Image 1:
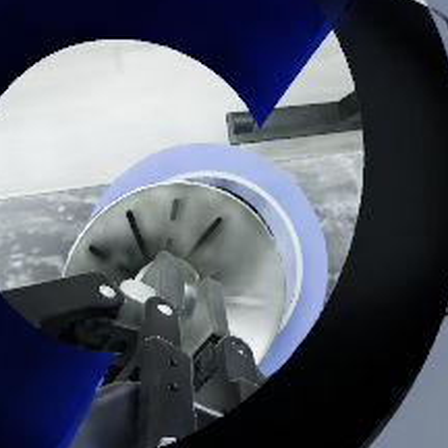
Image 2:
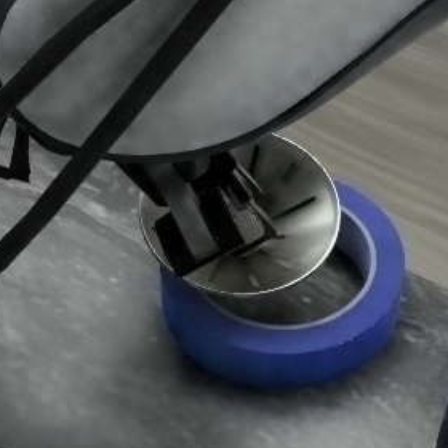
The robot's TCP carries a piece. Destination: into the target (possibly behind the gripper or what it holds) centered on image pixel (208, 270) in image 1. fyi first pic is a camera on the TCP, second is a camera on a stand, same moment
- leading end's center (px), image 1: (166, 292)
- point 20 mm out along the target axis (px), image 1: (218, 272)
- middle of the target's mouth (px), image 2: (281, 256)
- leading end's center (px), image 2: (237, 230)
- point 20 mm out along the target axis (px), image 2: (282, 224)
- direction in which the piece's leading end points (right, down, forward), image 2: [0.02, 0.52, 0.86]
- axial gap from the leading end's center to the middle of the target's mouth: 10 mm
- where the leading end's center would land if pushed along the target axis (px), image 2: (237, 245)
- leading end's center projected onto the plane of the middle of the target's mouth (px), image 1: (164, 290)
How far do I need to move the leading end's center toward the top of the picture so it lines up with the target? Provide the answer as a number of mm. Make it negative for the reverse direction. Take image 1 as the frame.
8
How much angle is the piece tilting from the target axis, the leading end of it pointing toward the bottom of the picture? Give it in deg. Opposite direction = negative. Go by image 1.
-5
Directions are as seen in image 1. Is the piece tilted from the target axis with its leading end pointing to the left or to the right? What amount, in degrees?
left, 9 deg
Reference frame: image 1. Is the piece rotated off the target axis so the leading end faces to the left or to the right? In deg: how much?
left, 9 deg
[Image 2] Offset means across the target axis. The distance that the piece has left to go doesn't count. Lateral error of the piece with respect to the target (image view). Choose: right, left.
Left
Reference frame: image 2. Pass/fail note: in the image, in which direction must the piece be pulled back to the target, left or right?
Right
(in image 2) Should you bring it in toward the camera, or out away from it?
In toward the camera
